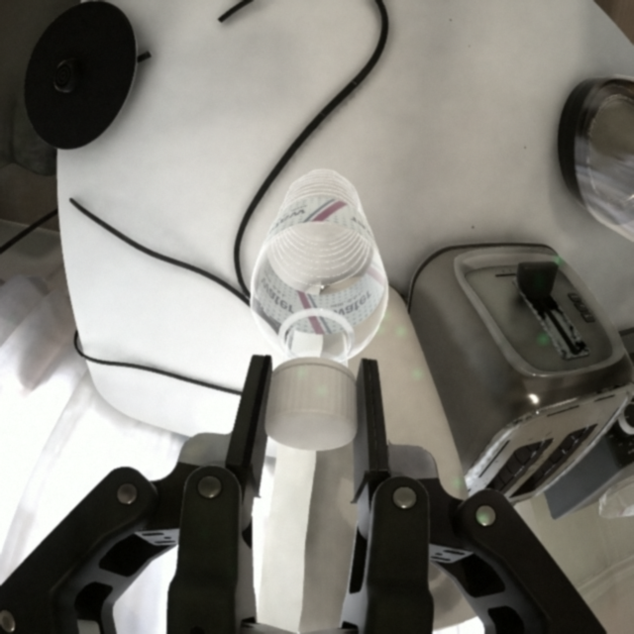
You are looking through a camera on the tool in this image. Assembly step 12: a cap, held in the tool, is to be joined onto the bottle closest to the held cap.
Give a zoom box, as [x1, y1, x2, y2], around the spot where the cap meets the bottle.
[240, 330, 370, 460]
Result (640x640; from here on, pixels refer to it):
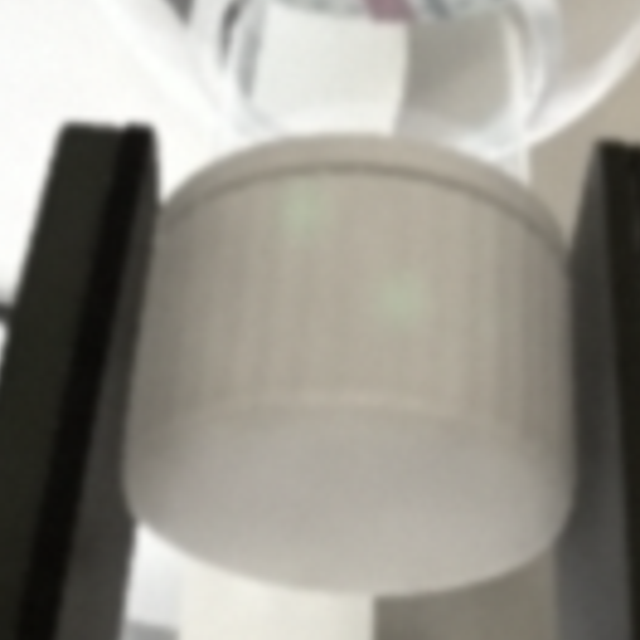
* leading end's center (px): (358, 266)
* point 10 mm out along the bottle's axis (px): (360, 337)
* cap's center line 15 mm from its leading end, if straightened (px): (348, 460)
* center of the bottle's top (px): (365, 220)
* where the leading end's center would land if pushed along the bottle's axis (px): (360, 214)
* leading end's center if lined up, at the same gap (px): (363, 272)

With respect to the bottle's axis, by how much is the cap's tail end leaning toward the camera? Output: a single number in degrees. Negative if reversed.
-5
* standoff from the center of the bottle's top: 0.46 cm
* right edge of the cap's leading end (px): (566, 275)
